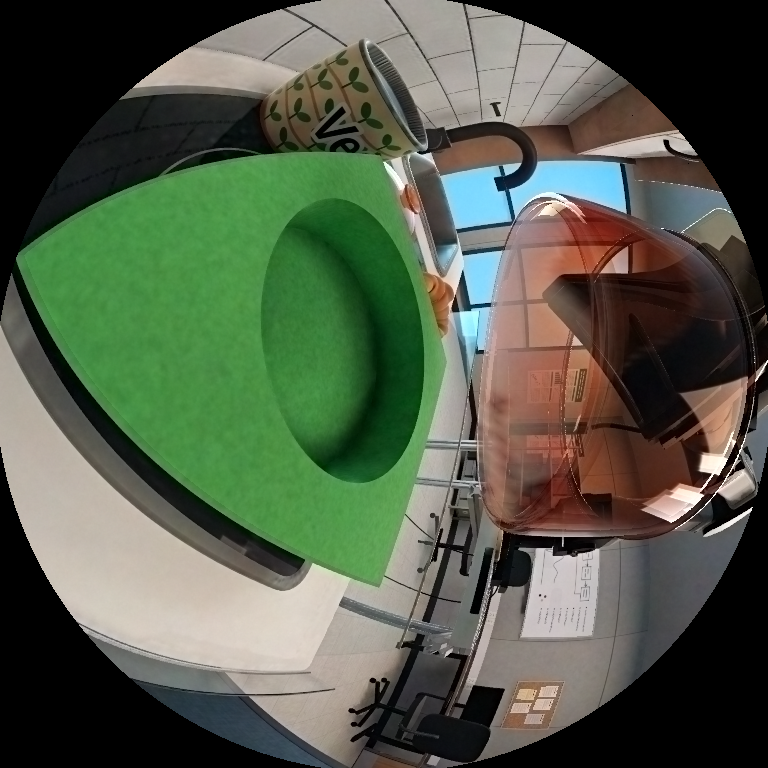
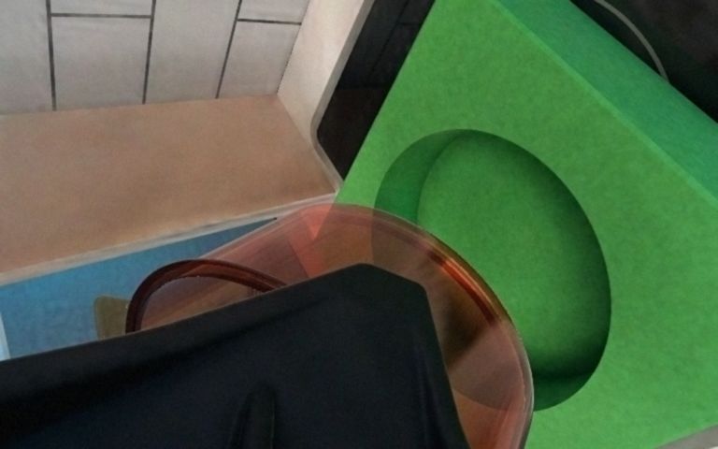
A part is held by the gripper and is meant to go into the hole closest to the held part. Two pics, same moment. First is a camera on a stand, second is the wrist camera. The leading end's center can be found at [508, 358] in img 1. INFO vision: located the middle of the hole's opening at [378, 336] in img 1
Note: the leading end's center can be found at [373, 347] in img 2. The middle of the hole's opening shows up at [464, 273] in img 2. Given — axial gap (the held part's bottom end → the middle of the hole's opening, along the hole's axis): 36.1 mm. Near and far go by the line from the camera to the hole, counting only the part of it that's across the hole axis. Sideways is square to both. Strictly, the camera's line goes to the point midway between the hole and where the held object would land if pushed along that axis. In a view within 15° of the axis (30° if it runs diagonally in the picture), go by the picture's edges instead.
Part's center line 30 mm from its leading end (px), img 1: [605, 375]
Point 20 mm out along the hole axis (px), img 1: [445, 328]
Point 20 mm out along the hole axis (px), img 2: [416, 295]
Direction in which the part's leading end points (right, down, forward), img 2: [0.53, -0.38, 0.76]
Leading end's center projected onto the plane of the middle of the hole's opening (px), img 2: [465, 302]
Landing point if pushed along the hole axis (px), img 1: [377, 366]
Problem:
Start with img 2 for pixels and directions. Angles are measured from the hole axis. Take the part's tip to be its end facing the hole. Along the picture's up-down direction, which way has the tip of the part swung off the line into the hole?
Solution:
Upward
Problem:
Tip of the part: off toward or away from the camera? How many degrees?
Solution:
Away, 10.7°
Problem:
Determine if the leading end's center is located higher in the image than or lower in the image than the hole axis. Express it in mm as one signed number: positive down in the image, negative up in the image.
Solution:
7.4
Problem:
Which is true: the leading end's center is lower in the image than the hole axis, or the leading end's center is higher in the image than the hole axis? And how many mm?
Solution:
Lower, 7.4 mm
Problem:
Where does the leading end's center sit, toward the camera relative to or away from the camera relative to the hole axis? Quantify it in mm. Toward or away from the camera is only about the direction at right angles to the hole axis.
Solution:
Away, 5.0 mm
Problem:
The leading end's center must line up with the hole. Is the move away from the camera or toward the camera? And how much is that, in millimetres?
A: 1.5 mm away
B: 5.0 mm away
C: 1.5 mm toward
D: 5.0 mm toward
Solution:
D
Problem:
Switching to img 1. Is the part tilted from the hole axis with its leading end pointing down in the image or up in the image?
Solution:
Up
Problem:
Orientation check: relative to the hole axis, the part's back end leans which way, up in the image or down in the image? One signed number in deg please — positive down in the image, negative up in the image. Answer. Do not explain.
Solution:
11.5
